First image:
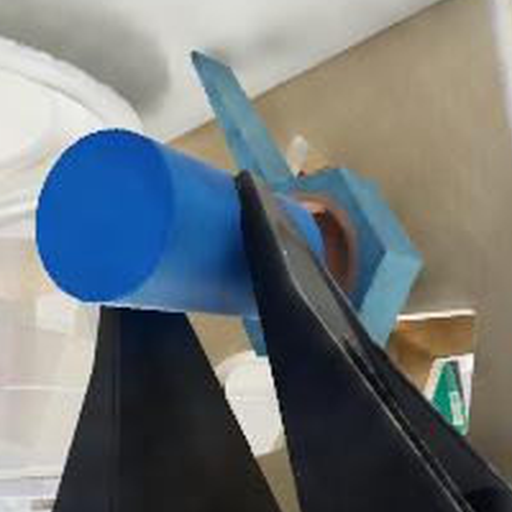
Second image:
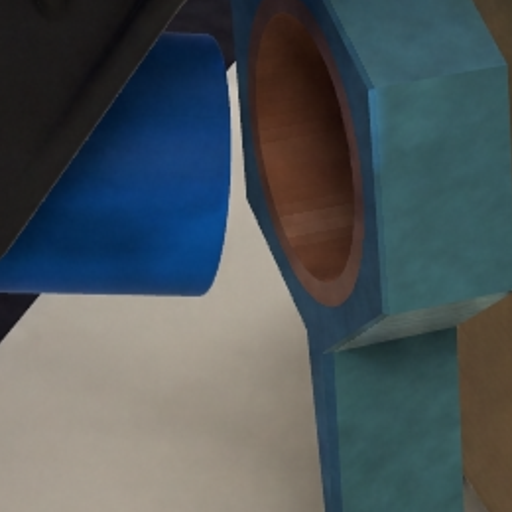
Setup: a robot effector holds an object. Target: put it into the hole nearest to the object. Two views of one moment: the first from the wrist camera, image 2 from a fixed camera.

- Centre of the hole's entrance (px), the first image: (296, 263)
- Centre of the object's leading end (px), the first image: (266, 256)
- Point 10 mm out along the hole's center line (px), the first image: (270, 257)
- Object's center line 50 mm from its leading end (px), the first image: (137, 223)
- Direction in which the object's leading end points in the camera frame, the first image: [0.45, 0.12, 0.88]
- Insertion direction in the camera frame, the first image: [0.64, 0.16, 0.75]
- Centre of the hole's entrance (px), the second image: (303, 148)
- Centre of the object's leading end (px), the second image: (207, 165)
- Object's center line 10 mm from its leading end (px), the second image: (119, 162)
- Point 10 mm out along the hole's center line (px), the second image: (220, 163)
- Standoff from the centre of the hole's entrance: 11.6 mm
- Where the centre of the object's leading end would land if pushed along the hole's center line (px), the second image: (303, 147)
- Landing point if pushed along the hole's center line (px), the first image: (296, 263)
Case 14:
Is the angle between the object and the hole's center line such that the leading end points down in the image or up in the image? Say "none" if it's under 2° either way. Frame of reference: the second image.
Down
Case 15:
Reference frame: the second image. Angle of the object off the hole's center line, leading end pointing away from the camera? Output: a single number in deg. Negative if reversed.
-6
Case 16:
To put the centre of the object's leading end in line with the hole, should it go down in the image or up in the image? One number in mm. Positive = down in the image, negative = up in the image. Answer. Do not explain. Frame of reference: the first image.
0.0
